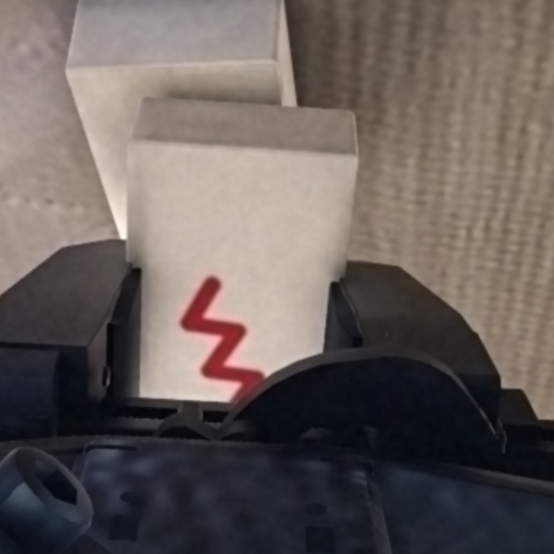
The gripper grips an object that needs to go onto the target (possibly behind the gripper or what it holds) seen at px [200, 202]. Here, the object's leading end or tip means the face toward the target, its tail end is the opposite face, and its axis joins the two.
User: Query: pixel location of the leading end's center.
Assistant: [234, 290]

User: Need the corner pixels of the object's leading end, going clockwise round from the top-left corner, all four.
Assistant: [139, 95], [356, 107], [316, 458], [134, 443]

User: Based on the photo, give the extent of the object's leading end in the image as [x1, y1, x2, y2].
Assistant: [134, 95, 356, 458]

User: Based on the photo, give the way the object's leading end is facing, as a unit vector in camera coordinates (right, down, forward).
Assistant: [0.11, -0.52, 0.85]

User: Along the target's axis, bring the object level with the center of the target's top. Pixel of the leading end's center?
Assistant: [241, 207]

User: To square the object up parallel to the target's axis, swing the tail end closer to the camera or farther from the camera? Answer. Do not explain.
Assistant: farther

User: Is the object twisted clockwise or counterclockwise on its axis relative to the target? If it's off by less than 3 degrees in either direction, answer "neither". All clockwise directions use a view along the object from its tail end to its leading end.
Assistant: clockwise

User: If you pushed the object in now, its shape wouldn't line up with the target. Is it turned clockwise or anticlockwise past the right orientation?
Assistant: It's turned clockwise past it.

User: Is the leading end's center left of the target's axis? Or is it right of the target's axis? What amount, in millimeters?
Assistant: 6.3 mm right

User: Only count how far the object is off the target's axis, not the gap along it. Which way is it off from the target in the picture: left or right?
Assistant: Right

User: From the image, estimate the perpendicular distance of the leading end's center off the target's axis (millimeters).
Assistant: 6.4

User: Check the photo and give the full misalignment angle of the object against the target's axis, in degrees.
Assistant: 26
